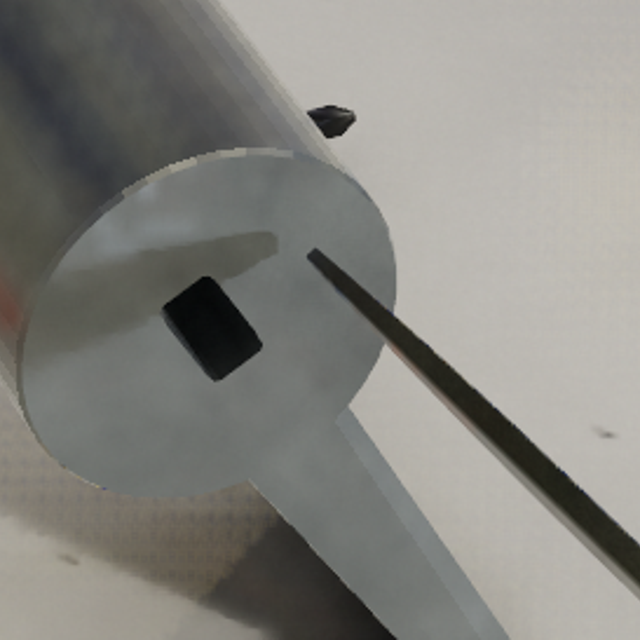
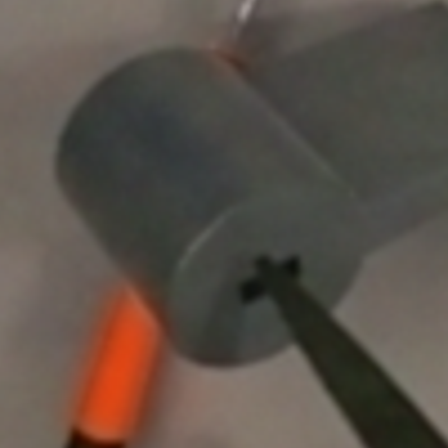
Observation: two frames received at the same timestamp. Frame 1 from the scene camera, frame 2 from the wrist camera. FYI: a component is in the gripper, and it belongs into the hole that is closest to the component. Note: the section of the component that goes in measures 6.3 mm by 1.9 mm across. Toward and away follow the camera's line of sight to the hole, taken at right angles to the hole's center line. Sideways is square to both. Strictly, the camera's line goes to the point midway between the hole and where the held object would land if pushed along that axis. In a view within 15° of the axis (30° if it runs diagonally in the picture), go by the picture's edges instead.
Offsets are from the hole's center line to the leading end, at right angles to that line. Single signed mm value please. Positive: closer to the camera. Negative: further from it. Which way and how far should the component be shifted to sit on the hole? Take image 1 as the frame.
-3.1
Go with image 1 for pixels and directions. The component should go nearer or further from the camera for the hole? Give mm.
Further, 3.1 mm.
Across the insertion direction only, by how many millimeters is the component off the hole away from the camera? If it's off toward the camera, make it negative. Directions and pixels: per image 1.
-3.1 mm
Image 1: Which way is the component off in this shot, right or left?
It's off to the right.
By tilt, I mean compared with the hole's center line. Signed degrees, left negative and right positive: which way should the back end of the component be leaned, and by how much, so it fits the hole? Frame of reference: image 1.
-6°
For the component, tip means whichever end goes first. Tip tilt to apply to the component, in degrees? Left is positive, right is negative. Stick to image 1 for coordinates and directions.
-6°
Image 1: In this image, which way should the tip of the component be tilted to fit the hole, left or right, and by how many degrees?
Right, 6 degrees
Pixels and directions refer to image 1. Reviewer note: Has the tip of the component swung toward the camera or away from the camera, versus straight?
The tip has swung 4° away from the camera.
